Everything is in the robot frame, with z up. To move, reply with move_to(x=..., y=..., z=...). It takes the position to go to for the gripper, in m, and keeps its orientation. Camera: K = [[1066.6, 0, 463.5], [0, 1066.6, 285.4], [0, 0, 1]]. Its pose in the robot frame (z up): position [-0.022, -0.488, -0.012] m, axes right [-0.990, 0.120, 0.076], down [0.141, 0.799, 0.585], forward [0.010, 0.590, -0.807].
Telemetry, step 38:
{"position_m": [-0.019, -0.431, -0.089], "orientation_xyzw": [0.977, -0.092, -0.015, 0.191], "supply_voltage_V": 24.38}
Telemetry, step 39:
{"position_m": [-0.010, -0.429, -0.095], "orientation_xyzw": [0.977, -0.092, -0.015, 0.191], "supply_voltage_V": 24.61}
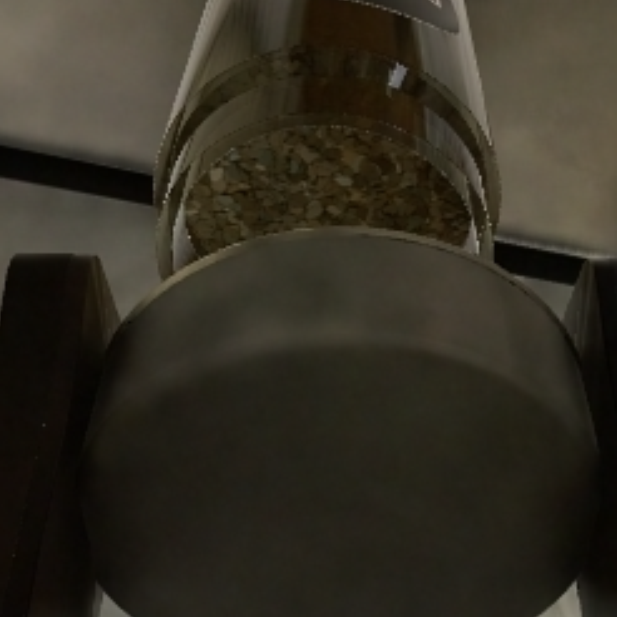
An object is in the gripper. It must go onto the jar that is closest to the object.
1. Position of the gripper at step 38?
[-0.019, -0.431, -0.089]
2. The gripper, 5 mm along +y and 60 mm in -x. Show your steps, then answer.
Now at [-0.010, -0.429, -0.095]
Move by [-0.060, 0.005, 0.000]
x: -0.010 - 0.060 = -0.070
y: -0.429 + 0.005 = -0.424
z: -0.095 + 0.000 = -0.095
=> move_to(x=-0.070, y=-0.424, z=-0.095)
